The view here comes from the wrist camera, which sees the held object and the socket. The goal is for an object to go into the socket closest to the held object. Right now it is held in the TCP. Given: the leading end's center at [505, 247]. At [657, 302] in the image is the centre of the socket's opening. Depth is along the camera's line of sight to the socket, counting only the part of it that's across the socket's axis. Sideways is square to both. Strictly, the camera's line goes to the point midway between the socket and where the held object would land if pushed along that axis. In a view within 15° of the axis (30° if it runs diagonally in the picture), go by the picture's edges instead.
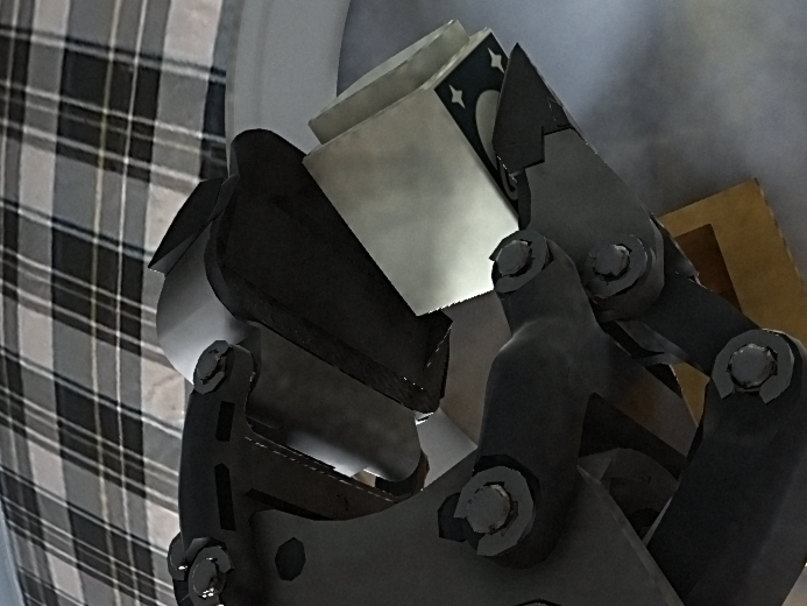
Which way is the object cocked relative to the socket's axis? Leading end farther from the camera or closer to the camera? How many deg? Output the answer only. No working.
19 deg closer
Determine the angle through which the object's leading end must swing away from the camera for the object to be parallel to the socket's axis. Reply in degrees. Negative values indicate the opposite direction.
19
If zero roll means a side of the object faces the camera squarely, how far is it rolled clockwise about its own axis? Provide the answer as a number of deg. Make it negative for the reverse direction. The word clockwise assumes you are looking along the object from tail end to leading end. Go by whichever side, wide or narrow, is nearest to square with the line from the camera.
34
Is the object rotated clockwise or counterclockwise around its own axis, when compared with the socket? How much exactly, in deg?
12 deg clockwise
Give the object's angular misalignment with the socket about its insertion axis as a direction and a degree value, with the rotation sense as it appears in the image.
clockwise 12 deg
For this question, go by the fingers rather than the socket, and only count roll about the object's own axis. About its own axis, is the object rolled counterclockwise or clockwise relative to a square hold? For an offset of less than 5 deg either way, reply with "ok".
clockwise
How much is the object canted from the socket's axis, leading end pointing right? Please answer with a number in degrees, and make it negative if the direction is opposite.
1
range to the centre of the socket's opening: 16.5 cm
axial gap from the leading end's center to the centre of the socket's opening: 0.0323 m
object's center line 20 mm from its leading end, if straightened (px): [453, 175]
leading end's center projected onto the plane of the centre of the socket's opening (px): [572, 338]
